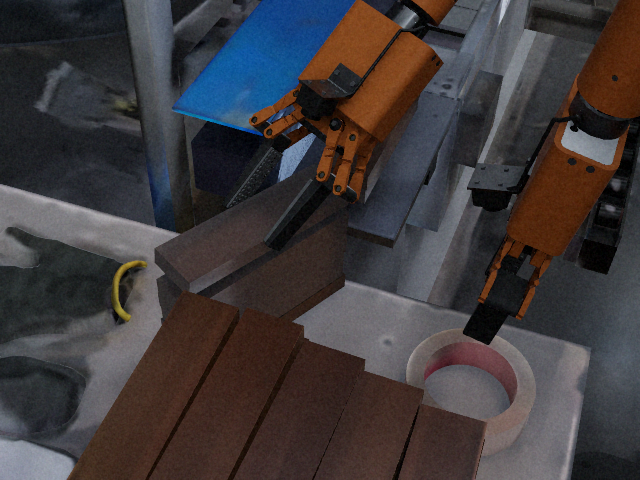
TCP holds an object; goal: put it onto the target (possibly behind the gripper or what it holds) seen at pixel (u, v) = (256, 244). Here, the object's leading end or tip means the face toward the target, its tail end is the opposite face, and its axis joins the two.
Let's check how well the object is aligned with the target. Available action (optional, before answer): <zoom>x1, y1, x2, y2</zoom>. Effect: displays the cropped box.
<zoom>100, 70, 450, 420</zoom>
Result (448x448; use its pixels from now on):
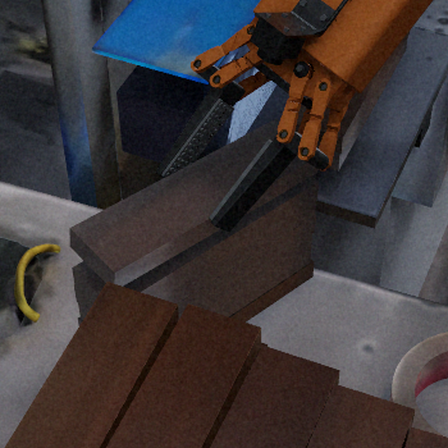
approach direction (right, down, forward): [-0.03, 0.70, 0.72]
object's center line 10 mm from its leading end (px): (201, 197)
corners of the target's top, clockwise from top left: (71, 267), (275, 147), (319, 181), (113, 309)
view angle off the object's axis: 44 deg
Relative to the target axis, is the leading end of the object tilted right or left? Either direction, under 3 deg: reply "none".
left
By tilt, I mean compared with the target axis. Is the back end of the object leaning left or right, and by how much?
Right, 6°
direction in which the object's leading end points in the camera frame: [-0.13, 0.68, 0.72]
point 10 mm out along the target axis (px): (200, 212)
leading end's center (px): (199, 207)
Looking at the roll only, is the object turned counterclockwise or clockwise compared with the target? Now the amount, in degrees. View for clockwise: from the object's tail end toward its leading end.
1 deg counterclockwise
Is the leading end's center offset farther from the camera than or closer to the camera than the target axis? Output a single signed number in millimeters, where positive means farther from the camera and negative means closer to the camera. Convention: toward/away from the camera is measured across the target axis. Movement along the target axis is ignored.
0
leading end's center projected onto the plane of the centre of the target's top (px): (200, 223)
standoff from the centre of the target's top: 14 mm
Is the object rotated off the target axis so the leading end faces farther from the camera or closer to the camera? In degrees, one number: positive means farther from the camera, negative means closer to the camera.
+1
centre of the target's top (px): (200, 222)
